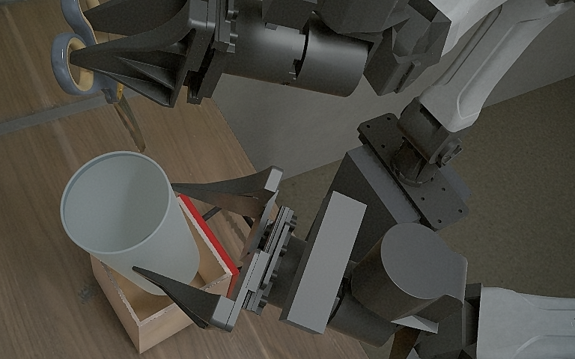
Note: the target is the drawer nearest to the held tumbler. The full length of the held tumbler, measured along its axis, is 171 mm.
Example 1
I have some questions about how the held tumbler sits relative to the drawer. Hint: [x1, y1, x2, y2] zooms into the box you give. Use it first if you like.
[20, 69, 310, 359]
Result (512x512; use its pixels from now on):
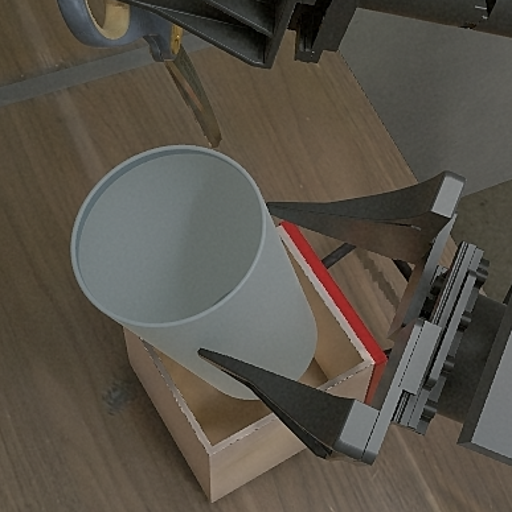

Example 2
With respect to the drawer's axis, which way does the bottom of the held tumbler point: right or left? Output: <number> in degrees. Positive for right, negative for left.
14.5

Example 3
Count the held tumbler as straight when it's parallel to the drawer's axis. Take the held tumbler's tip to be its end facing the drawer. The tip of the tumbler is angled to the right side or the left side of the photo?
It is angled to the right side.

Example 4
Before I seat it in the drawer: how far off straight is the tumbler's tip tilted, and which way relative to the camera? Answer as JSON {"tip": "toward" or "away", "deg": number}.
{"tip": "away", "deg": 8.4}

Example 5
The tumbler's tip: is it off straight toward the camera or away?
Away, by 8.4°.

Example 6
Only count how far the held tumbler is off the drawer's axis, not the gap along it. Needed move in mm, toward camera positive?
-10 mm

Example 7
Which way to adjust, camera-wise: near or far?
Far.
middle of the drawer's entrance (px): [247, 333]
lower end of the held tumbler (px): [257, 340]
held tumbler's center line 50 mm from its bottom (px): [236, 314]
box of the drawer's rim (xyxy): [127, 234, 365, 447]
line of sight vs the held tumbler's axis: 21.8°
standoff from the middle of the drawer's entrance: 0.012 m
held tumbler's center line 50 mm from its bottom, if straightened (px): [260, 302]
